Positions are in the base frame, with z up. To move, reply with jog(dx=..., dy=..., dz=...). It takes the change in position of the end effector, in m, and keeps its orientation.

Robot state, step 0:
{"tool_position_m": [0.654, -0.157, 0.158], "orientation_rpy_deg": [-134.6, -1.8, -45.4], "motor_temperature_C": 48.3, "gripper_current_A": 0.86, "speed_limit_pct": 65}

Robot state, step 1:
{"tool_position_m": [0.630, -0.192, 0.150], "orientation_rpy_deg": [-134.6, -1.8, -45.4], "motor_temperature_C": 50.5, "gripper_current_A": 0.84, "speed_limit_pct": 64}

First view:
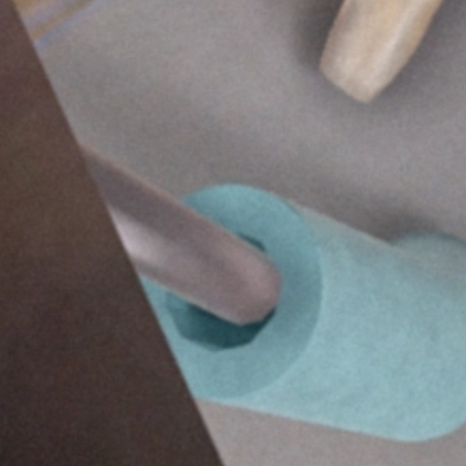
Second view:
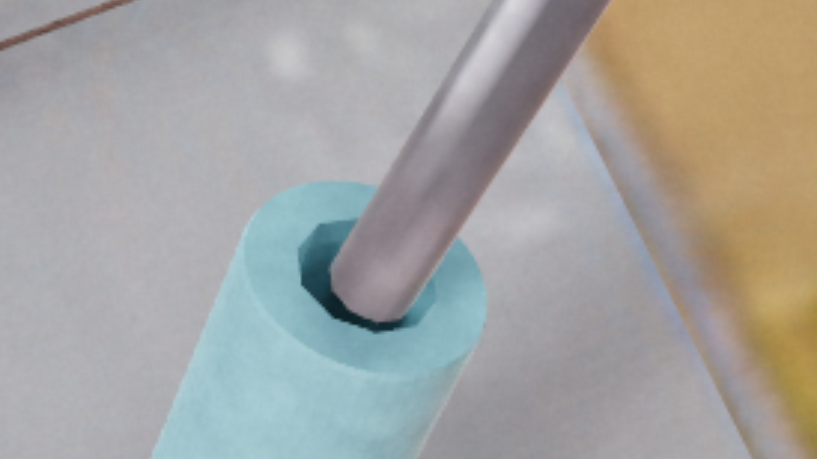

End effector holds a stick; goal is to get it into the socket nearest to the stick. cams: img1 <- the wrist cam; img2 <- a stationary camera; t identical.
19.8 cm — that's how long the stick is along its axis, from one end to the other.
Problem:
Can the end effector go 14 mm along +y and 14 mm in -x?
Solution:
jog(dx=-0.014, dy=0.014, dz=0.000)

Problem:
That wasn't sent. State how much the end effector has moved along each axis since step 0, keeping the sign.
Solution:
[-0.024, -0.035, -0.008]
